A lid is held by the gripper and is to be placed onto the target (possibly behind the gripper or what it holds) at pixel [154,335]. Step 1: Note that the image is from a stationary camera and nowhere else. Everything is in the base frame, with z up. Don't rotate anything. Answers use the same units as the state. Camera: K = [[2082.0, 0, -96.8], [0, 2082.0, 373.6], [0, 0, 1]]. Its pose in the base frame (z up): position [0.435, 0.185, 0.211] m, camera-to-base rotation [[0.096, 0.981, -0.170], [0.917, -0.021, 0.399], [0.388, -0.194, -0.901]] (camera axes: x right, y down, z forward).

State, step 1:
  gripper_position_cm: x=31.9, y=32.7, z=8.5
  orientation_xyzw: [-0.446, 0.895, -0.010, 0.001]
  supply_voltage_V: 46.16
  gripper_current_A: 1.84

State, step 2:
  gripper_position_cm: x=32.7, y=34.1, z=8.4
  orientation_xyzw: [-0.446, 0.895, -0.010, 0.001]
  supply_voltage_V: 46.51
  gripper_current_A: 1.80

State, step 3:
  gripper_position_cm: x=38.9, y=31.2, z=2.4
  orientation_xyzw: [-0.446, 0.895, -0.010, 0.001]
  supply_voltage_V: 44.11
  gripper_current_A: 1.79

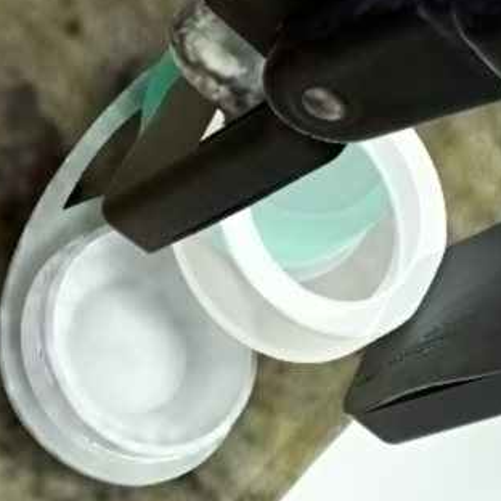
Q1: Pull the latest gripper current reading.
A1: 1.79 A
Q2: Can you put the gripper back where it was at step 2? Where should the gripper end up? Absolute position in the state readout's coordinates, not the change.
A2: x=32.7, y=34.1, z=8.4
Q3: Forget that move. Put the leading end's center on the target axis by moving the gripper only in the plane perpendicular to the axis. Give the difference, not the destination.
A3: x=1.1, y=-1.4, z=0.0
